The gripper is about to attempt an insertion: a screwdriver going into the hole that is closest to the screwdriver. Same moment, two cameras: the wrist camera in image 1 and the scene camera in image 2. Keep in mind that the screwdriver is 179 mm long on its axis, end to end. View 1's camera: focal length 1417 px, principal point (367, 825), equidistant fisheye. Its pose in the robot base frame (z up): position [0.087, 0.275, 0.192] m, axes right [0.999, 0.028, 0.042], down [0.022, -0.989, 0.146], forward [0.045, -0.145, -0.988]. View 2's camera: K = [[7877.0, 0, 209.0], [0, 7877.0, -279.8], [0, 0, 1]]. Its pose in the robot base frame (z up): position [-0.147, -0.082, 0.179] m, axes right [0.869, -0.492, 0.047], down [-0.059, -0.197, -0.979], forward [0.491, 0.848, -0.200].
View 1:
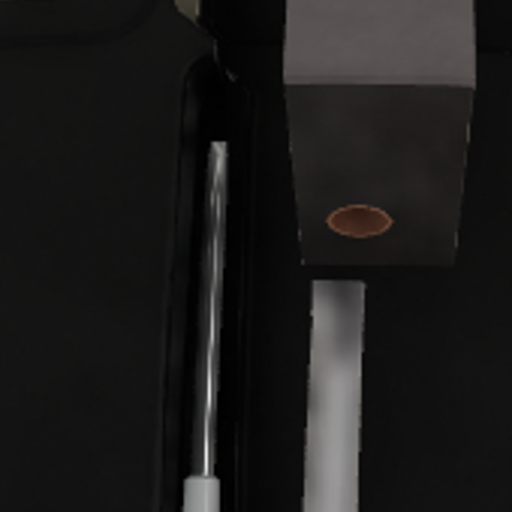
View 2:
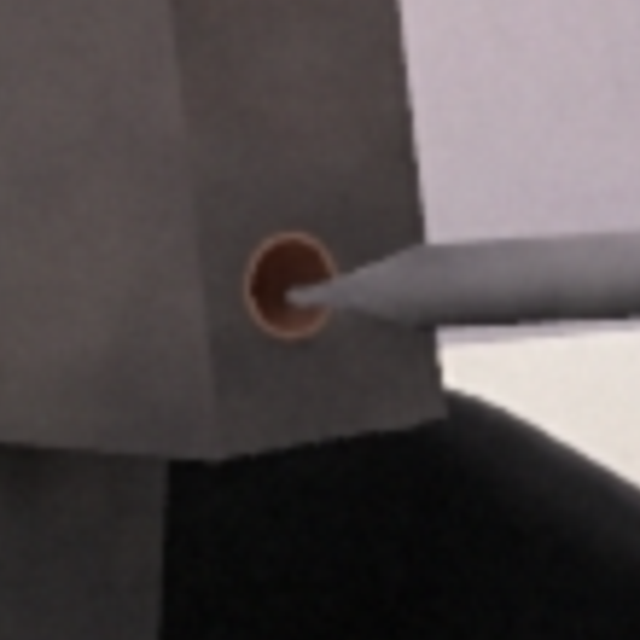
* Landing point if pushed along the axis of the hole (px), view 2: (264, 290)
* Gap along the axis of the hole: 7.2 mm
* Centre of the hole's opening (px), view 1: (359, 221)
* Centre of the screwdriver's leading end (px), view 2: (324, 293)
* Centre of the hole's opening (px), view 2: (291, 285)
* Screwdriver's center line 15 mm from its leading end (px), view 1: (333, 417)
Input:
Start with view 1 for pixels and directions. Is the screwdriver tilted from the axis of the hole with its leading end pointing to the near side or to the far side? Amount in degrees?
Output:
3 degrees to the far side
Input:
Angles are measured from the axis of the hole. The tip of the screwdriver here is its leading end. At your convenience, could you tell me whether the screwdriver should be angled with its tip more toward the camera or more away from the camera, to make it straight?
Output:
Toward
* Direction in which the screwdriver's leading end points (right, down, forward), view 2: [-0.48, 0.09, 0.87]
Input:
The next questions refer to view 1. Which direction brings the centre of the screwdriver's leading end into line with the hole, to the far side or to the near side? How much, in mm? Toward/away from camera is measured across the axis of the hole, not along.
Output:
0.1 mm to the near side
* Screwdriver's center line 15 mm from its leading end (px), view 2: (450, 285)
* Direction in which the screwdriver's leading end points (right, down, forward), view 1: [0.03, -0.99, 0.15]
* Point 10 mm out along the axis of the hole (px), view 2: (375, 289)
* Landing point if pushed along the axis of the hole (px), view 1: (340, 221)
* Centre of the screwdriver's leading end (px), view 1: (338, 283)
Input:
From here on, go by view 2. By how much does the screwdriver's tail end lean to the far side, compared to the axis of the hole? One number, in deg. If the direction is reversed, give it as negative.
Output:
-1
